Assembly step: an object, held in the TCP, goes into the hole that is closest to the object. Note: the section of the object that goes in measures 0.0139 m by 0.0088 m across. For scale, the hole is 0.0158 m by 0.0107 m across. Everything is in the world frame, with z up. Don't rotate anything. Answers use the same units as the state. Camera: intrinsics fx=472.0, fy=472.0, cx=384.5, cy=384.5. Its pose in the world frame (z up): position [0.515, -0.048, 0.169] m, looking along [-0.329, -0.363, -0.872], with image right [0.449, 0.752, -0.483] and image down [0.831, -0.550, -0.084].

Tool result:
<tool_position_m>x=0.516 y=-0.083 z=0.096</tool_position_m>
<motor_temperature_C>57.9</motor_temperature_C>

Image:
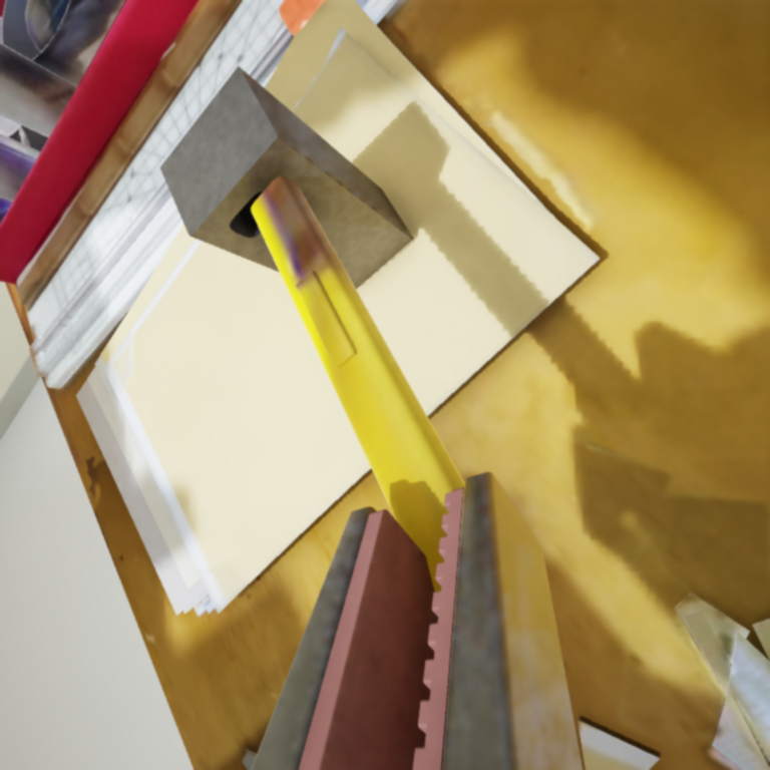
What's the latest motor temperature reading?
57.9 C
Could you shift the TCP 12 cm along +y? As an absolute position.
x=0.516 y=0.037 z=0.096
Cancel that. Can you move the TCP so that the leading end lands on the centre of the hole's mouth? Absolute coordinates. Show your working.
Now at x=0.516 y=-0.083 z=0.096
Move by x=-0.001 y=-0.008 z=-0.002
x: 0.516 - 0.001 = 0.515
y: -0.083 - 0.008 = -0.091
z: 0.096 - 0.002 = 0.094
Final answer: x=0.515 y=-0.091 z=0.094
